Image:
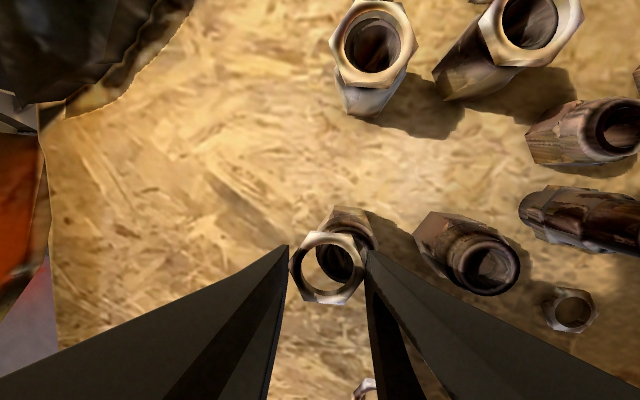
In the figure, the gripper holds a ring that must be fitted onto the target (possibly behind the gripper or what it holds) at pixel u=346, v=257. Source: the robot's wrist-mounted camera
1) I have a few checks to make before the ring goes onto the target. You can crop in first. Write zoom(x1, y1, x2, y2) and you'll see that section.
zoom(260, 180, 420, 340)
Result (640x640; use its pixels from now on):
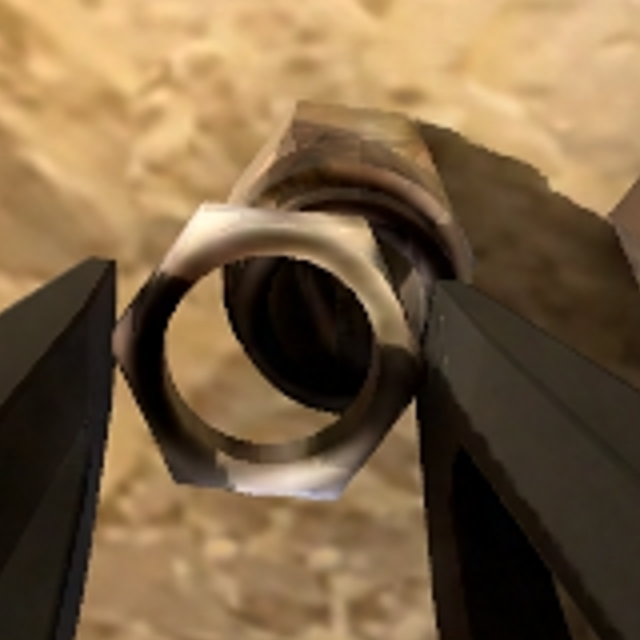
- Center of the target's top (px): (346,308)
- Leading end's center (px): (269,344)
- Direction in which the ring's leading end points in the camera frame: [0.00, -0.10, 0.99]
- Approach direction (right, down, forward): [0.09, -0.12, 0.99]
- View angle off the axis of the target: 20°
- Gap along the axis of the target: 2.8 mm
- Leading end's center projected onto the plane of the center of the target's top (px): (271,332)
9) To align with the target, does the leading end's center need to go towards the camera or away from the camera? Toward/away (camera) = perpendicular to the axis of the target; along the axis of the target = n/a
Towards
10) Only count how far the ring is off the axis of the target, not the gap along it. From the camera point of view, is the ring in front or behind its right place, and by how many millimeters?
Behind, 3.0 mm
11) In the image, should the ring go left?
No
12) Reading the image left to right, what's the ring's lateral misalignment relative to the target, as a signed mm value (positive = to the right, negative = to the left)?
-6.9 mm
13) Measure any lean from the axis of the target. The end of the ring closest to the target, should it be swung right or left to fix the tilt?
It should be swung right.
